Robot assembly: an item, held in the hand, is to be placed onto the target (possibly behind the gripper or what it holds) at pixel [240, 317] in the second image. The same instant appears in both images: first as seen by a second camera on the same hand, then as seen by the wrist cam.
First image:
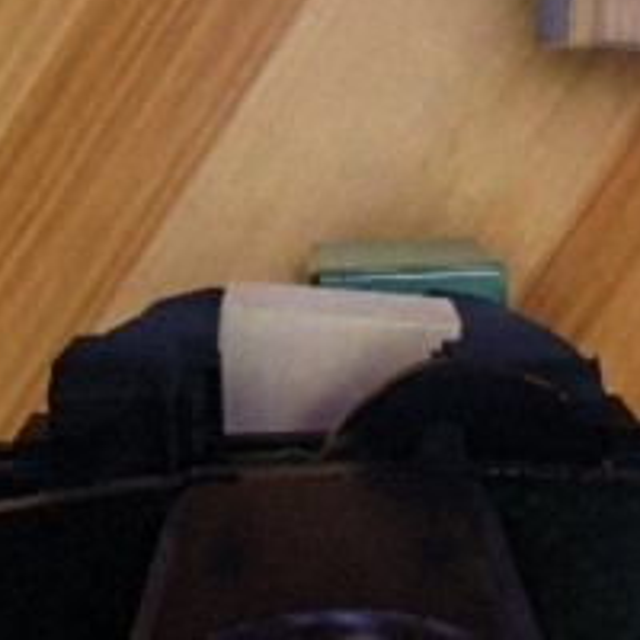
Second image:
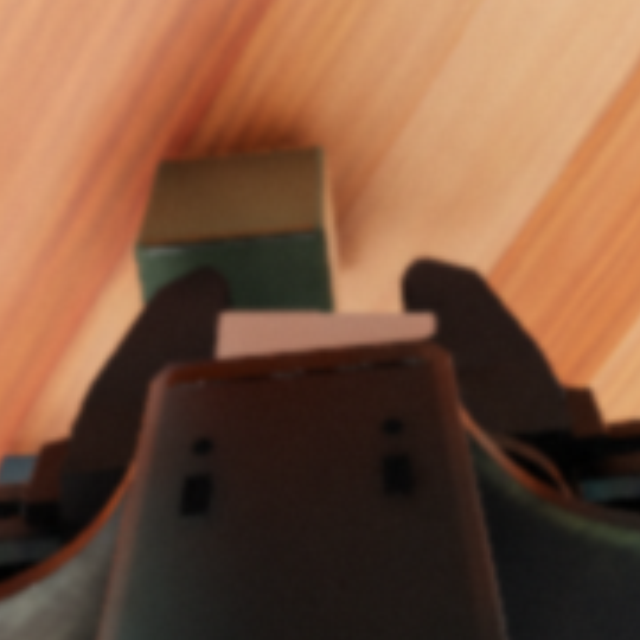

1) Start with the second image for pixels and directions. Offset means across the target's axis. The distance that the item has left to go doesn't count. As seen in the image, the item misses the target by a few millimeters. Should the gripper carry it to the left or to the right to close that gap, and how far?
To the left, 13.1 mm

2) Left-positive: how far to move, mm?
13.1 mm

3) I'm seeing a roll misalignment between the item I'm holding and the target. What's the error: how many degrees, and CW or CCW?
8° CW

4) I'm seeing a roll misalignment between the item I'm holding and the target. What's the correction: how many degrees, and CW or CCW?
8° CCW
